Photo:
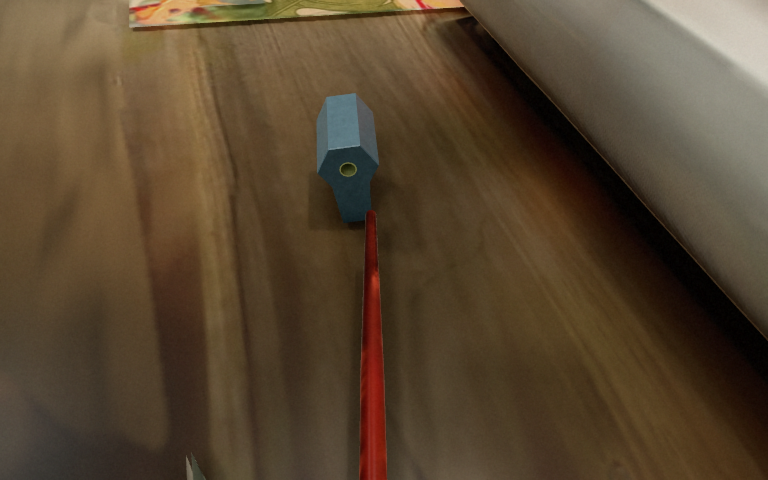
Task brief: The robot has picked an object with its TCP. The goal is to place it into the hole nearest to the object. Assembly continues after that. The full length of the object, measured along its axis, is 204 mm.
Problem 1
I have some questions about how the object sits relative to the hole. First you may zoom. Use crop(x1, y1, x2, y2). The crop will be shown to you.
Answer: crop(300, 110, 450, 260)
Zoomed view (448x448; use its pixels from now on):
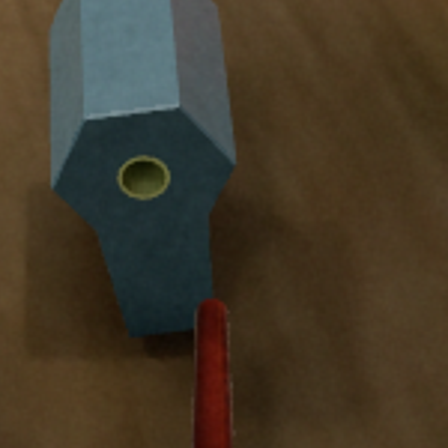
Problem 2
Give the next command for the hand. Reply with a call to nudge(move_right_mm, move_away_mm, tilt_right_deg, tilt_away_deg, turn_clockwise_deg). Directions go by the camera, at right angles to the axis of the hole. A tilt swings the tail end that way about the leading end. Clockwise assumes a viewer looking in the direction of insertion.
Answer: nudge(-6.4, -2.5, 4, 0, 0)
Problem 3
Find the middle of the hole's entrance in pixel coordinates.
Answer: [143, 177]
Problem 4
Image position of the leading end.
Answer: [211, 305]
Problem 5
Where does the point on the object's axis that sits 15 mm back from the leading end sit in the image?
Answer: [211, 403]
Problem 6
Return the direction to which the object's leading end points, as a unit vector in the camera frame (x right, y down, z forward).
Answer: [-0.01, -0.70, 0.71]
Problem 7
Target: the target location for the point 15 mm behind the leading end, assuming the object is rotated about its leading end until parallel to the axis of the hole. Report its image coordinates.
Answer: [221, 402]
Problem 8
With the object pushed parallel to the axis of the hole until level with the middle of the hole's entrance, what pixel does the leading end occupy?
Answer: [200, 190]
